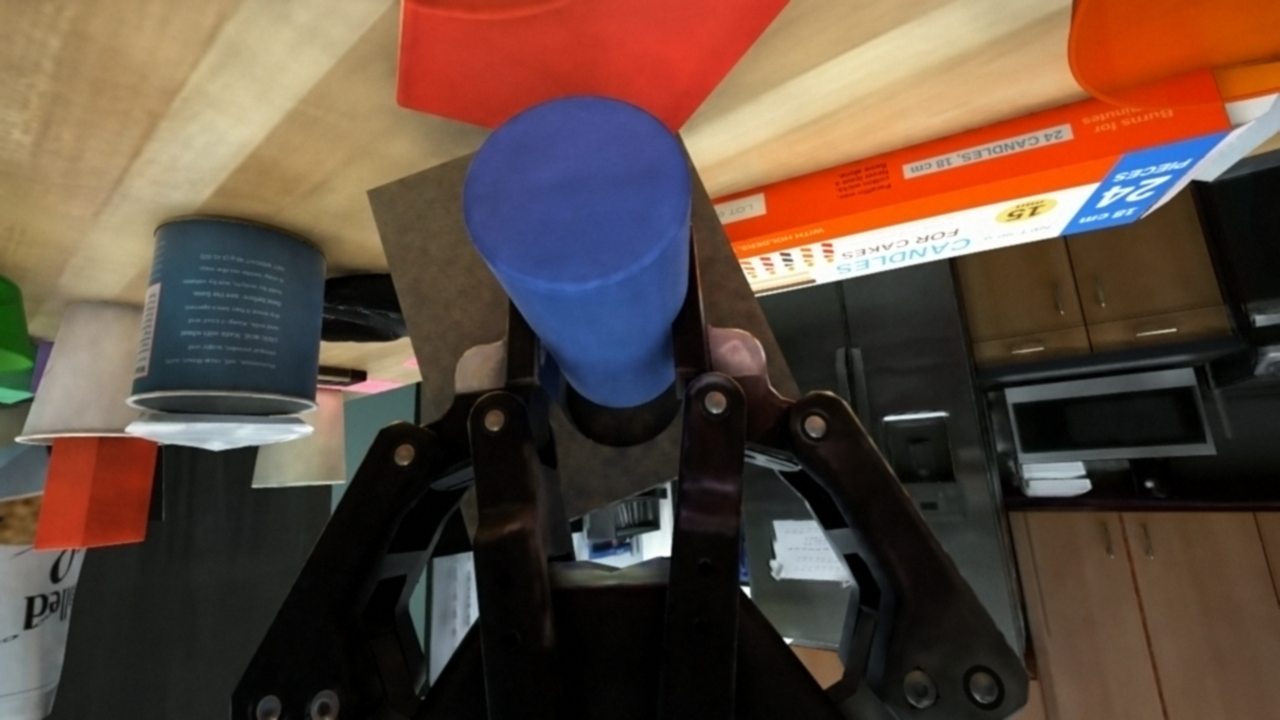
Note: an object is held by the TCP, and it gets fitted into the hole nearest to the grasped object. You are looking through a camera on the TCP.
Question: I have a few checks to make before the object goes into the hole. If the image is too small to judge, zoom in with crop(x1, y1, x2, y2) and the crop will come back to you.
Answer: crop(450, 80, 880, 510)
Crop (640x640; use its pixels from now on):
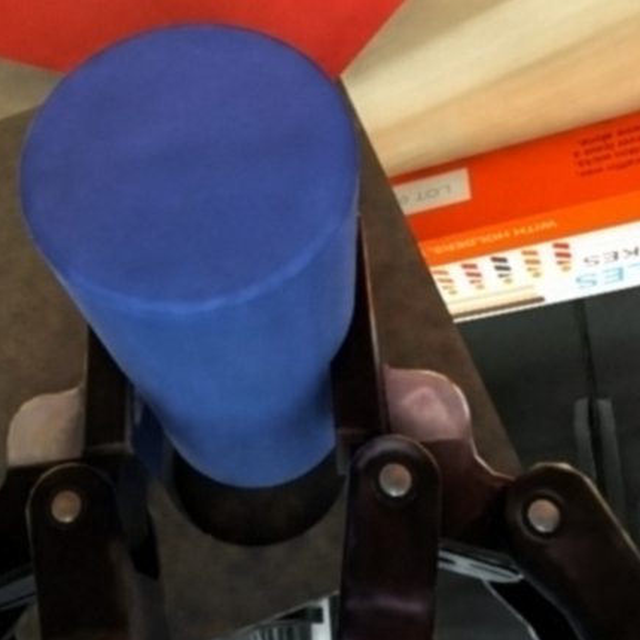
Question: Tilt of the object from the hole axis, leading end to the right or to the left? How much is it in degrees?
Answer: Right, 1.7 degrees
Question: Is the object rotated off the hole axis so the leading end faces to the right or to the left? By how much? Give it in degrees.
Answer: Right, 1.7 degrees
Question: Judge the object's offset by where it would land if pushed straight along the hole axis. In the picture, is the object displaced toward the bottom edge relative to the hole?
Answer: No
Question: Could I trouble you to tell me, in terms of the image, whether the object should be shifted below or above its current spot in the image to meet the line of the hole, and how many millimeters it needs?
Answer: Below, 9 mm
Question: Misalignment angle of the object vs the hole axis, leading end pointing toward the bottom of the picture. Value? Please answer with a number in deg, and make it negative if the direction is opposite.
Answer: +6.1
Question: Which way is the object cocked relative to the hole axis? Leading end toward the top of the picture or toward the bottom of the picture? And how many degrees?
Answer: Down, 6.1 degrees
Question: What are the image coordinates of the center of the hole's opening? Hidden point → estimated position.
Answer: (253,448)
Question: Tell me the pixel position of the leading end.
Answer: (256,397)
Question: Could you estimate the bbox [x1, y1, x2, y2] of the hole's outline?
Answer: [158, 356, 350, 546]
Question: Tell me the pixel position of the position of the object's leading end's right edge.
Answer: (350,395)
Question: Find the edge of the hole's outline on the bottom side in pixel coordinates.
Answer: (252,547)
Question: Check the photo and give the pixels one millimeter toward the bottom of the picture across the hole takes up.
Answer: 4.7
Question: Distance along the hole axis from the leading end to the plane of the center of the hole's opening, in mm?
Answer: Can't tell exactly from nearly end-on: roughly 0 to 12 mm. A look from the side would help.
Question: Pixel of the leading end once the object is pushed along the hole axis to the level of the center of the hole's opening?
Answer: (258,405)
